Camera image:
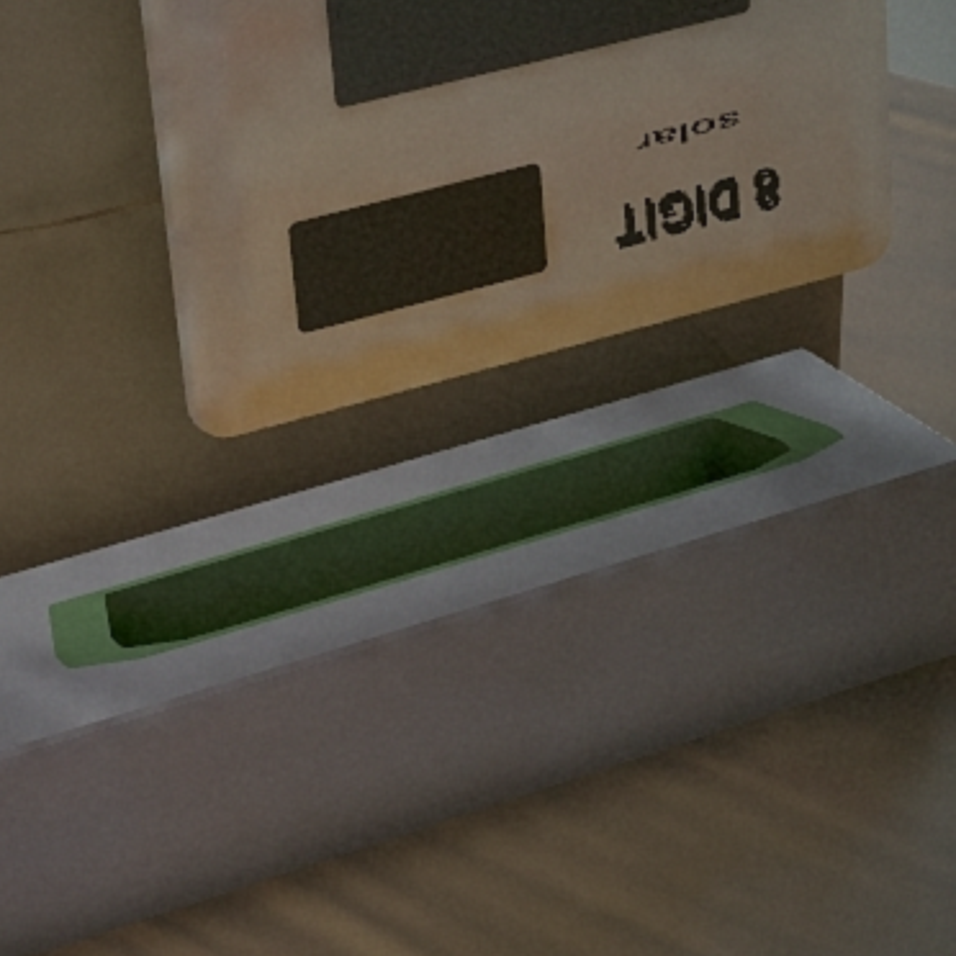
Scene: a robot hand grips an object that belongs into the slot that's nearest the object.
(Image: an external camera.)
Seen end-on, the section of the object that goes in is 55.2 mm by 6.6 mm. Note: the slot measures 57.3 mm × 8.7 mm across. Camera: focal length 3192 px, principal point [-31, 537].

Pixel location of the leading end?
[546, 344]
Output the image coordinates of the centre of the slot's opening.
[448, 527]
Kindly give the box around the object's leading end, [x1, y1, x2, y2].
[177, 251, 887, 448]
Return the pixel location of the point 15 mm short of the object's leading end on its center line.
[531, 135]
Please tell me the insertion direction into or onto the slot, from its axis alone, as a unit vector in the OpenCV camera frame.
[0.07, 0.86, 0.50]
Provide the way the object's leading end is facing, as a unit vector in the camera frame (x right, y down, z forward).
[0.13, 0.92, 0.36]
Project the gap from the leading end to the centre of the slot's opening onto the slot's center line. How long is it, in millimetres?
19 mm
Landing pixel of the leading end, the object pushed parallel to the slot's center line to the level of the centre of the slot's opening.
[542, 583]
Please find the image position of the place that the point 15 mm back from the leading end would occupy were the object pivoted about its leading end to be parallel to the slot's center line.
[550, 144]
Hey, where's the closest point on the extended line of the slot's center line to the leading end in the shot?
[449, 294]
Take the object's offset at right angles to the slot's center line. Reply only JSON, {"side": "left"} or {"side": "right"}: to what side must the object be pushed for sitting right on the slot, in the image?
{"side": "left"}
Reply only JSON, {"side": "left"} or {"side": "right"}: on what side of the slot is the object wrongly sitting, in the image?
{"side": "right"}
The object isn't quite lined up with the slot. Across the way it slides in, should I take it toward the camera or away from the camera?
away
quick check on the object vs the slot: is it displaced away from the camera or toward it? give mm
toward the camera, 8 mm
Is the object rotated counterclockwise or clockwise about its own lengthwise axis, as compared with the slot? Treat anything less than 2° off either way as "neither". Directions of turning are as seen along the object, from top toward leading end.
neither
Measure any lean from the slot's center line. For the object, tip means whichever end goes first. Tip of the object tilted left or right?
Right
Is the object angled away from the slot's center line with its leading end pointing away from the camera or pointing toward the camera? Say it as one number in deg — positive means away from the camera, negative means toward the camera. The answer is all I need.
-8
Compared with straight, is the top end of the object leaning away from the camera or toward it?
Away
